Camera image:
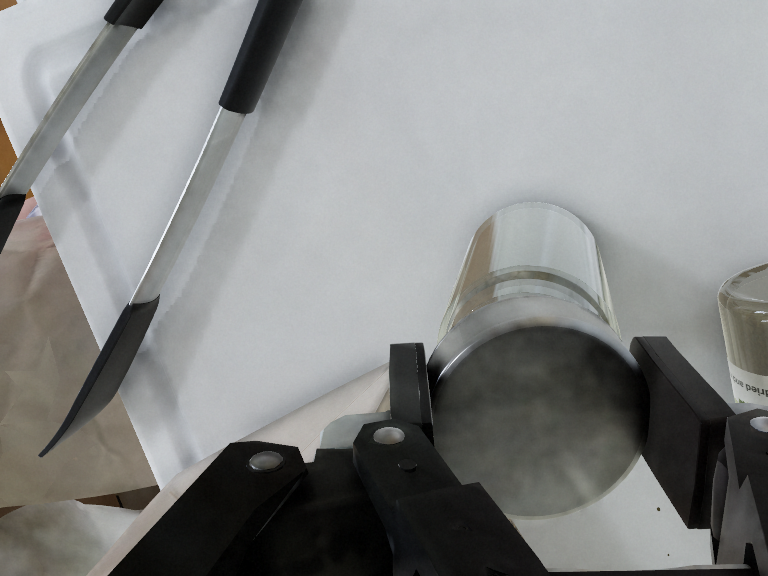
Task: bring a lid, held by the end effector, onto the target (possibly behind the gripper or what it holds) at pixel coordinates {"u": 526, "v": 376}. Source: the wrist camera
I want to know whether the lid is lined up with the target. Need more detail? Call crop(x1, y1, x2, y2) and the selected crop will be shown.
crop(350, 200, 680, 530)
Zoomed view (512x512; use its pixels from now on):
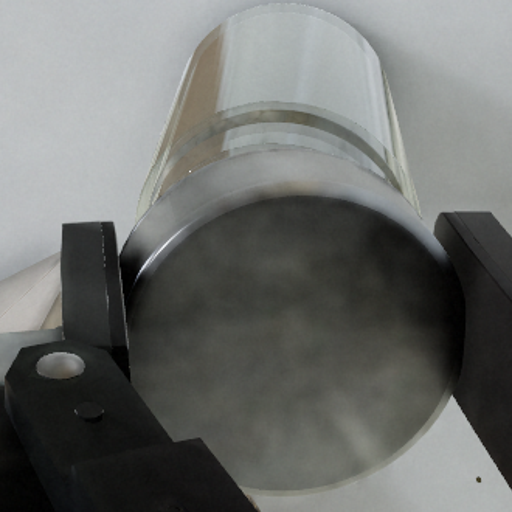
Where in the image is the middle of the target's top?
[273, 274]
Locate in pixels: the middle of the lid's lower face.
[274, 303]
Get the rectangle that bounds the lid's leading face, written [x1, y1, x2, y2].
[108, 146, 439, 447]
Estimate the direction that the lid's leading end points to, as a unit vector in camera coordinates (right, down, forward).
[-0.01, -0.32, 0.95]
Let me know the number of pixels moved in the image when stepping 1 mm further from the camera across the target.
6.5
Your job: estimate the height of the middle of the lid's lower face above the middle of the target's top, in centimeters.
0.94 cm
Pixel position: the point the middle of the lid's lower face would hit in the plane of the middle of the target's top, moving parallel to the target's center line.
[275, 275]
